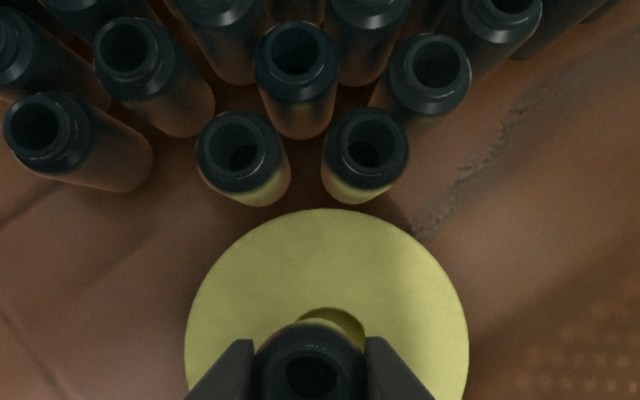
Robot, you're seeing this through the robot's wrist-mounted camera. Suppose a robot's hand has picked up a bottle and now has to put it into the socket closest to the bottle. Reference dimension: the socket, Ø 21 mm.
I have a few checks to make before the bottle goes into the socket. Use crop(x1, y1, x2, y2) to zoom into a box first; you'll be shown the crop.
crop(190, 180, 410, 400)
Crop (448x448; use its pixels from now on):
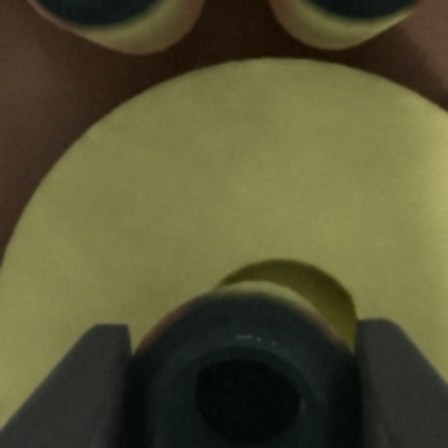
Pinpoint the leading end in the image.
[254, 367]
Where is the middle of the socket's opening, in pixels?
[278, 348]
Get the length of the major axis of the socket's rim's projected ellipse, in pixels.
181 px
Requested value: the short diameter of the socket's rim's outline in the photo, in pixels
178 px
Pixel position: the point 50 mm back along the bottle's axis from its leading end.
[243, 412]
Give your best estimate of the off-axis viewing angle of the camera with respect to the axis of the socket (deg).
9 degrees
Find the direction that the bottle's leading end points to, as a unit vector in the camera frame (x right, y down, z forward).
[0.01, 0.16, 0.99]
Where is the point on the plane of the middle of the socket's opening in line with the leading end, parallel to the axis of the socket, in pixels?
[253, 349]
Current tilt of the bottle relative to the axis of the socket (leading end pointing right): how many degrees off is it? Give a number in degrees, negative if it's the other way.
1
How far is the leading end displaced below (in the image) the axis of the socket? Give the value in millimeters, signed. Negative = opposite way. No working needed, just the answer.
0.1
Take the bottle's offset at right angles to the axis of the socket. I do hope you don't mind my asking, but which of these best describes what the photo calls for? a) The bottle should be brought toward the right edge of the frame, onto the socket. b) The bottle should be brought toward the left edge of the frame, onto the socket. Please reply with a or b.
a
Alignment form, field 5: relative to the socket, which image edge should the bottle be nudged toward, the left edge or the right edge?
Right edge
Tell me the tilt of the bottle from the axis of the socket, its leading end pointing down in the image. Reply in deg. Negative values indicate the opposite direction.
6
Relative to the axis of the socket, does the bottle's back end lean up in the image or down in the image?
Up
